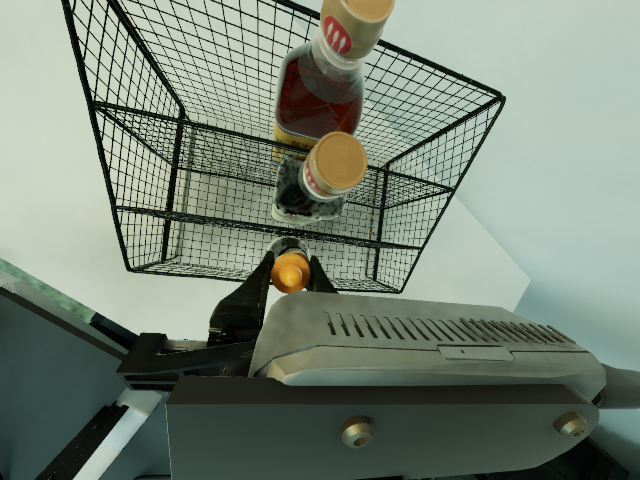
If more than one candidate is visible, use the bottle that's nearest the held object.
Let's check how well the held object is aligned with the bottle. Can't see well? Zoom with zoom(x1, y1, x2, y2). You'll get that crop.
zoom(230, 220, 330, 320)
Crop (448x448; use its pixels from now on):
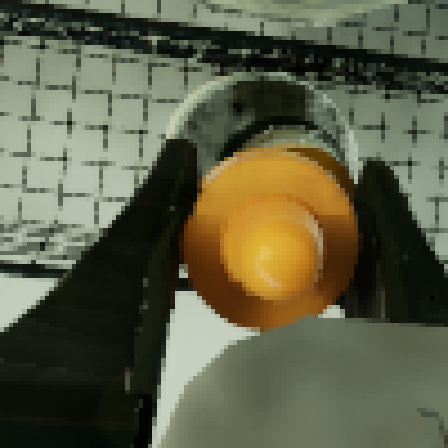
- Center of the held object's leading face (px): (267, 232)
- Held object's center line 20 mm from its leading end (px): (273, 245)
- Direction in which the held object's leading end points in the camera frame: [-0.20, 0.05, 0.98]
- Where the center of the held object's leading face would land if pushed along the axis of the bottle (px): (254, 212)
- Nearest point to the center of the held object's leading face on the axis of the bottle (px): (318, 223)
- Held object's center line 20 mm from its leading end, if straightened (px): (280, 253)

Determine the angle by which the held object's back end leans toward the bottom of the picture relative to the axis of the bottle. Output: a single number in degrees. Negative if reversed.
-4.1

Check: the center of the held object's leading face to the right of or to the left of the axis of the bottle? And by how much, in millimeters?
Left, 9.9 mm

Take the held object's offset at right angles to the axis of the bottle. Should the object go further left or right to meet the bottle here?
right

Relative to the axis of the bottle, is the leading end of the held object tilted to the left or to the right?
Right
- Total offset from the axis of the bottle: 10.0 mm
